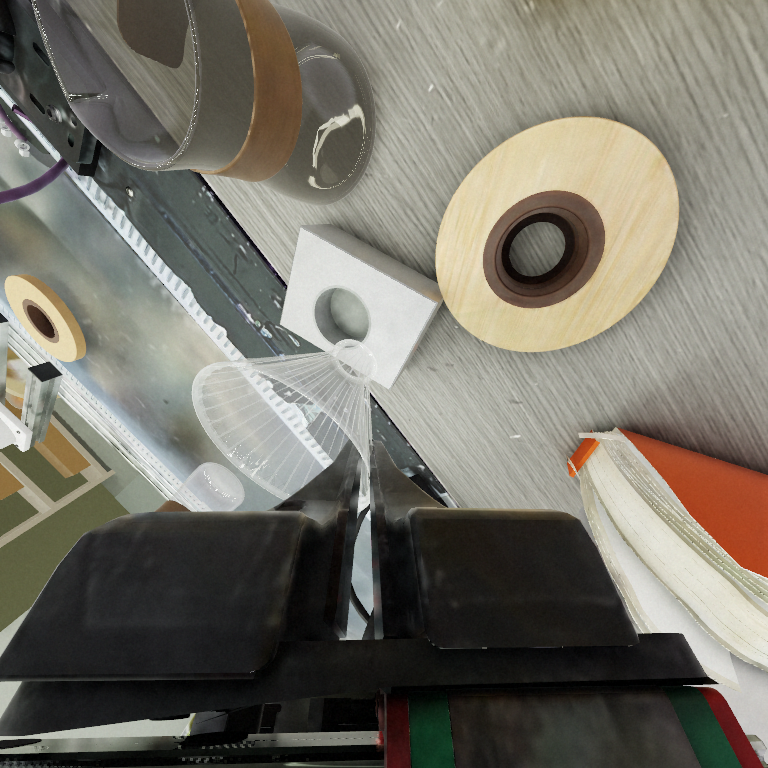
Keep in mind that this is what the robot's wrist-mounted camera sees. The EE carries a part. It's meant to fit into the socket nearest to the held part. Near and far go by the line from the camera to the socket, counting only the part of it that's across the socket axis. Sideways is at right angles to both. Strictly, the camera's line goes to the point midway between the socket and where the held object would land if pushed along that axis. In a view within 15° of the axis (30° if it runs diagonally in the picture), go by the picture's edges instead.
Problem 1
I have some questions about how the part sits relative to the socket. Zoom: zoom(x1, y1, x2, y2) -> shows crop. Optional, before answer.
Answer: zoom(210, 250, 450, 490)
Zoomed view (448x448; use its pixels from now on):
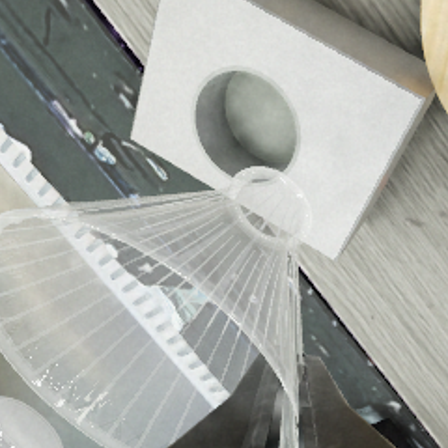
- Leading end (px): [271, 207]
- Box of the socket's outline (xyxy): [194, 71, 296, 182]
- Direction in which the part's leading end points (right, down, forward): [0.37, -0.58, 0.73]
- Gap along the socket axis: 30 mm
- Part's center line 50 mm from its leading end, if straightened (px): [195, 278]

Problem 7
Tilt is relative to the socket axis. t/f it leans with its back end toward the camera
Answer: false

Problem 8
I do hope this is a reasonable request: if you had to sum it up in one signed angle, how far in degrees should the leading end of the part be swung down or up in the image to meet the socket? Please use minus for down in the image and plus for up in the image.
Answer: -5°

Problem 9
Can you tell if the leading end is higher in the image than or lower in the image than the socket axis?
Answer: Lower

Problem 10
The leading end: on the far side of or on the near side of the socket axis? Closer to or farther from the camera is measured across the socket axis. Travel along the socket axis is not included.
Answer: Near side

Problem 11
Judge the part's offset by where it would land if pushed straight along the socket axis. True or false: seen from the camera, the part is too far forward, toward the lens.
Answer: True
